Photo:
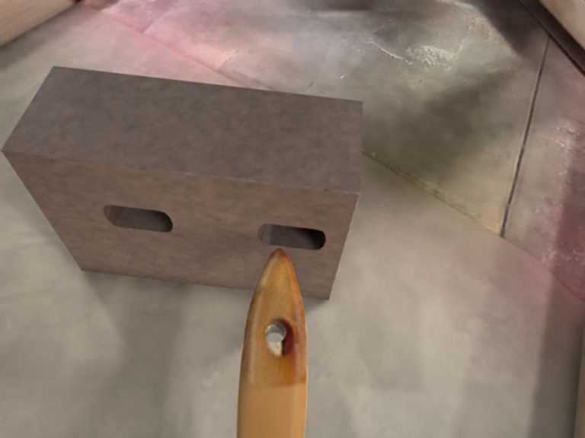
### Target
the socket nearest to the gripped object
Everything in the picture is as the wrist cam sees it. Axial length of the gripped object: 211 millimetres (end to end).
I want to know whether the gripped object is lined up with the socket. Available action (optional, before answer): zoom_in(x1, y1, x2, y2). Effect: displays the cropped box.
zoom_in(100, 118, 420, 438)
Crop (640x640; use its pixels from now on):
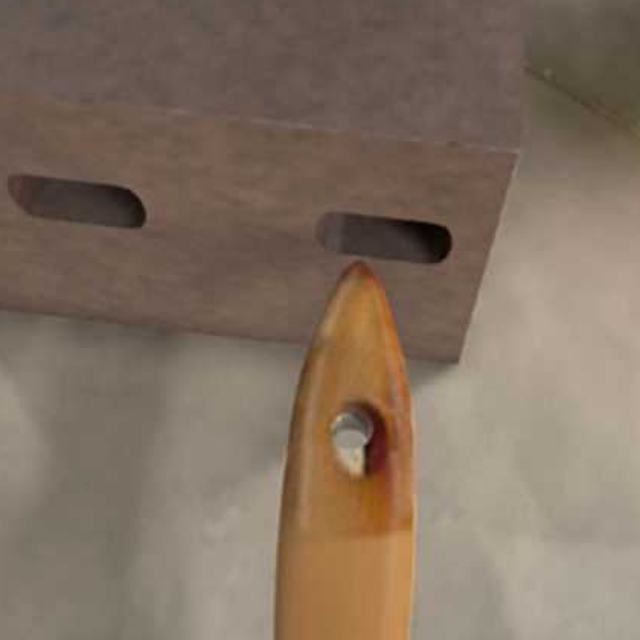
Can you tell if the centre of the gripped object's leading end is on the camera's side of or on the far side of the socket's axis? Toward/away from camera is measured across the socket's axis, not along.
camera's side
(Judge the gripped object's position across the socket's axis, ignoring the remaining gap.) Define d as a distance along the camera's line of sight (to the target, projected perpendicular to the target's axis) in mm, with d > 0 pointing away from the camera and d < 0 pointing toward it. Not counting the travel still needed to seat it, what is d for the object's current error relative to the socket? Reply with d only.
-2
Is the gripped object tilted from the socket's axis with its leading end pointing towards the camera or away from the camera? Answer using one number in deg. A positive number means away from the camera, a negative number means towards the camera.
-1
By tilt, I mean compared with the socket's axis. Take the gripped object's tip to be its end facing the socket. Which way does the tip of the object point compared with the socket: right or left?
Left
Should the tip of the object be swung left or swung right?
It should be swung right.
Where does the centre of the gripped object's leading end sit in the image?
[359, 263]
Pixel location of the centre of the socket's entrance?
[383, 238]
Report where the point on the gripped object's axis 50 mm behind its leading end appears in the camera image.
[344, 558]
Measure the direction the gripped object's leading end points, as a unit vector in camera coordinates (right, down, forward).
[0.03, -0.83, 0.56]
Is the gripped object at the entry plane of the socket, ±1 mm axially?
no
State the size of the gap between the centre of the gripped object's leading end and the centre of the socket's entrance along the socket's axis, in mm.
7 mm
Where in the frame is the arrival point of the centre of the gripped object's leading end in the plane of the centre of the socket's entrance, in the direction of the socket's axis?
[364, 229]
